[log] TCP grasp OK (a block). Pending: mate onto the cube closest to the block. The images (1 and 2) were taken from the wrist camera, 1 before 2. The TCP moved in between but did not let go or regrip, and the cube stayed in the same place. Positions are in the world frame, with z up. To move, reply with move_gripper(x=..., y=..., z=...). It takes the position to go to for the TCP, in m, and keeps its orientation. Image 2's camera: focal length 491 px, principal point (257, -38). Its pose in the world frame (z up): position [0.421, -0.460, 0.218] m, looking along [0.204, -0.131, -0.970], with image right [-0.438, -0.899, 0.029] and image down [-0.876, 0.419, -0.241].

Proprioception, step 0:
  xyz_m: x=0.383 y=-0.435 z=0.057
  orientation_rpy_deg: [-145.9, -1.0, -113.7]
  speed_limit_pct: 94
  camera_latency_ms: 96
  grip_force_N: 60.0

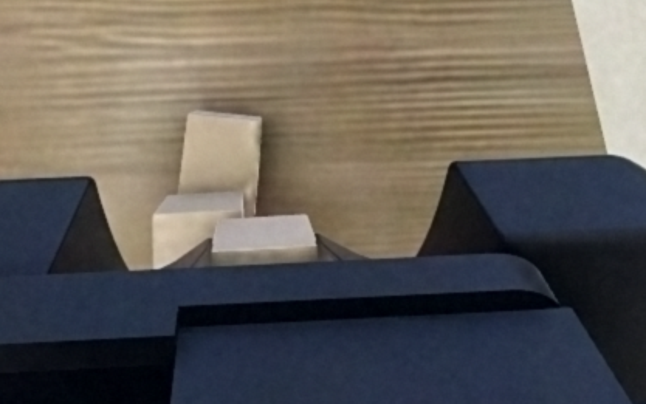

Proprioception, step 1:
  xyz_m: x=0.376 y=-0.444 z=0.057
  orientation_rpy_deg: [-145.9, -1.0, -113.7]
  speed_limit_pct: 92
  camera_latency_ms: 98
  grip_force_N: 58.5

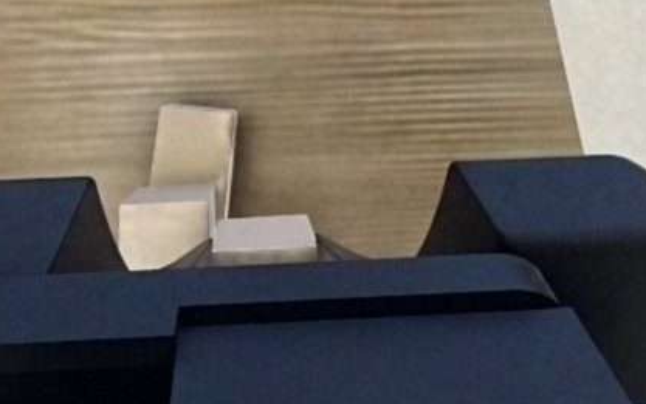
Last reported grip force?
58.5 N
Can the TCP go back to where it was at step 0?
move_gripper(x=0.383, y=-0.435, z=0.057)
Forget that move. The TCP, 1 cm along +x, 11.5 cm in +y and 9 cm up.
move_gripper(x=0.386, y=-0.329, z=0.147)
